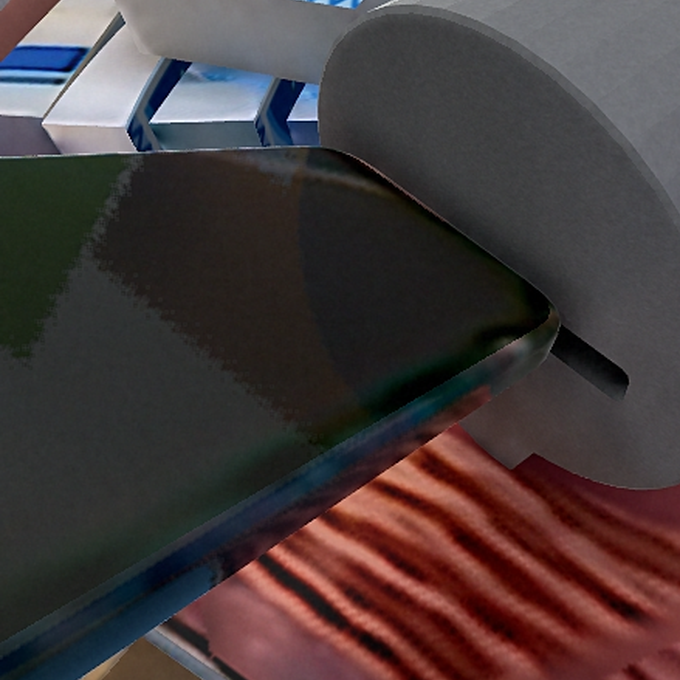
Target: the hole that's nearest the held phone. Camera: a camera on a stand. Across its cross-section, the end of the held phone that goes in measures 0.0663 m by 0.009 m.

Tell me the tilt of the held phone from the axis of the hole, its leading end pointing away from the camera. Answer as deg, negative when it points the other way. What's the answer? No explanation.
21
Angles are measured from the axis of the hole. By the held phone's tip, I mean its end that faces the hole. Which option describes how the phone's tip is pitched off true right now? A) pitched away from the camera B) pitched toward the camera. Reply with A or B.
A
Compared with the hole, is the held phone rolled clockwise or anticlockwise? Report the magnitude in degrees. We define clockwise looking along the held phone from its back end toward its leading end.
clockwise, 1°
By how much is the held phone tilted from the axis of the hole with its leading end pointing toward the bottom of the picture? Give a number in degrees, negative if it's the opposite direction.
13
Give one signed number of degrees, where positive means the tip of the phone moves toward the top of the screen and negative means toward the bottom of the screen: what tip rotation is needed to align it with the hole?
13
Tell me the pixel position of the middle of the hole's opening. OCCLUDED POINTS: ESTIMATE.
(487, 288)
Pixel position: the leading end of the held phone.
(445, 239)
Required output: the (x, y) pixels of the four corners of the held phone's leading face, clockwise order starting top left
(357, 151), (562, 301), (544, 339), (348, 188)
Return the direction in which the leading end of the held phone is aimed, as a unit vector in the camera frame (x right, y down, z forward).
[0.60, -0.28, 0.74]
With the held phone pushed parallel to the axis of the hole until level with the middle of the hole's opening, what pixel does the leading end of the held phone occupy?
(451, 235)
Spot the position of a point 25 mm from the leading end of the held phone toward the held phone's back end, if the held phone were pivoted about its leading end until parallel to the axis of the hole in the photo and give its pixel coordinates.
(341, 312)
